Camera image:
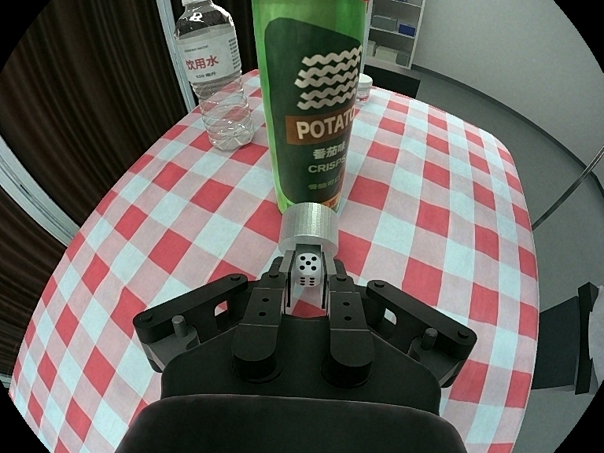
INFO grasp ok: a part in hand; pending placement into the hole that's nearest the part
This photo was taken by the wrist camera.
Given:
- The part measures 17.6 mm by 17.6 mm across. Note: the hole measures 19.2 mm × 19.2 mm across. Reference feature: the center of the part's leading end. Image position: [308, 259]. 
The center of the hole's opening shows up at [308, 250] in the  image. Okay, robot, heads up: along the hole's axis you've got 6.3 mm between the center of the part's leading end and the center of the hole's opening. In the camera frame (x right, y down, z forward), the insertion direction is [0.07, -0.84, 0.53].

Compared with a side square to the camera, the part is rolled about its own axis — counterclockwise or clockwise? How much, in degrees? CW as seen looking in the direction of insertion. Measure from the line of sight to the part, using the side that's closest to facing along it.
Counterclockwise, 0.1°

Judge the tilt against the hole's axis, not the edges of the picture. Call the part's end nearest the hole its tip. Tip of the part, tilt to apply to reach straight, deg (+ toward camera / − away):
10.0°

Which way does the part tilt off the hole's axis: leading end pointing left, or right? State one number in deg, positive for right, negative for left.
-0.7

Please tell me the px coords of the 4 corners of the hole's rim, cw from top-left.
[294, 243], [322, 245], [320, 257], [294, 255]

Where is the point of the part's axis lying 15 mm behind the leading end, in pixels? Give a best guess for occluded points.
[307, 278]

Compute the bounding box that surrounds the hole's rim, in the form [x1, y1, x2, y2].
[294, 243, 322, 257]

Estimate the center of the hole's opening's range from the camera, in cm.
16.6 cm

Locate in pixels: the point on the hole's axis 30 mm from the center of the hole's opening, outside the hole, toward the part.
[305, 291]

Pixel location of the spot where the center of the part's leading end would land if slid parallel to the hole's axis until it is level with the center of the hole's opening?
[309, 251]
